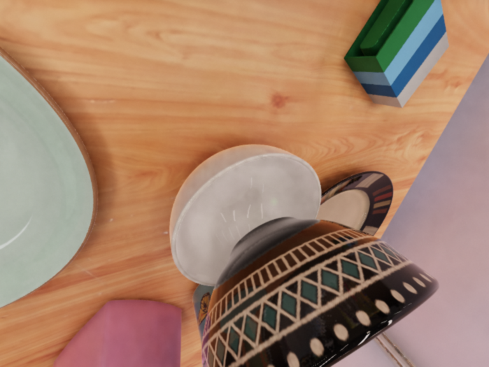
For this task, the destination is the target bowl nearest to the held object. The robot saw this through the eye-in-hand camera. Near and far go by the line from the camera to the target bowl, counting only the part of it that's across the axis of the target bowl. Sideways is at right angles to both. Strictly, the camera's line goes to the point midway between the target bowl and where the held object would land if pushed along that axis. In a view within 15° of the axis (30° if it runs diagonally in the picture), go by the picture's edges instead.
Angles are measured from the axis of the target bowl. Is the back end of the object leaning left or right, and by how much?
Left, 5.8°

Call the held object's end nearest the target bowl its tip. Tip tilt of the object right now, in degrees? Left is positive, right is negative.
-5.8°

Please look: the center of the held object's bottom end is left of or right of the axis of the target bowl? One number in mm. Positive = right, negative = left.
-0.2

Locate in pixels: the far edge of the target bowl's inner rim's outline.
(279, 261)

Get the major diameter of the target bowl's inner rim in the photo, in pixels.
161 px

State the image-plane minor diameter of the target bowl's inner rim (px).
103 px

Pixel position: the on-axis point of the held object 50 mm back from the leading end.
(313, 327)

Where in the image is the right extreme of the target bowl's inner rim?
(318, 185)

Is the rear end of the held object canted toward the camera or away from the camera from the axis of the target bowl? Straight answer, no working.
away

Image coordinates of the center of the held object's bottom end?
(266, 243)

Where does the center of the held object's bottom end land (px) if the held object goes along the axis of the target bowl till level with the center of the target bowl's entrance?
(257, 229)

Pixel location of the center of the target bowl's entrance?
(257, 230)

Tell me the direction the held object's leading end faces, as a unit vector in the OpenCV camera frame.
[-0.39, -0.64, 0.66]
